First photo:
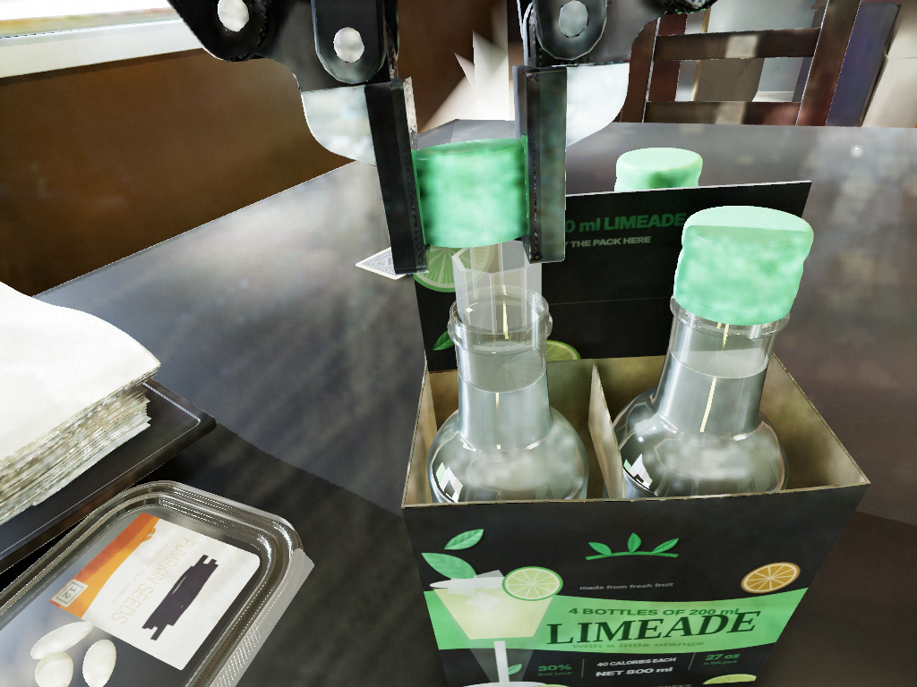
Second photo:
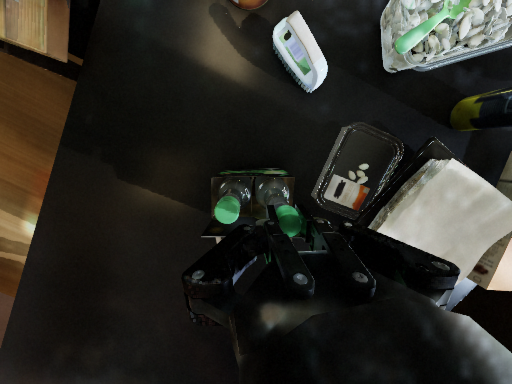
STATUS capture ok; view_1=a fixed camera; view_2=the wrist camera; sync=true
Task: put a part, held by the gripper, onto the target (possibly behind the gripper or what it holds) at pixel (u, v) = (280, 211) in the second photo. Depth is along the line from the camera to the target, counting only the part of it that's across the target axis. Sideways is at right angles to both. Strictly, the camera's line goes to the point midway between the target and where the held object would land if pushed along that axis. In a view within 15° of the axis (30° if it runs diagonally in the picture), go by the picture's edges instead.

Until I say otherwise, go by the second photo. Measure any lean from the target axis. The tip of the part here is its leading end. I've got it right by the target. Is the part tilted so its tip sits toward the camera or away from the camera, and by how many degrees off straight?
Tip toward the camera, 7°
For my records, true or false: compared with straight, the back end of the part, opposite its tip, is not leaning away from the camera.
False
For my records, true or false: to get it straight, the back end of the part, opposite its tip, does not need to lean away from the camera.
True
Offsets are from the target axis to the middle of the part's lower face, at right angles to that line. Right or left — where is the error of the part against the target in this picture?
Right
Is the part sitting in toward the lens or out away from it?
out
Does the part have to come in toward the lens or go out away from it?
in
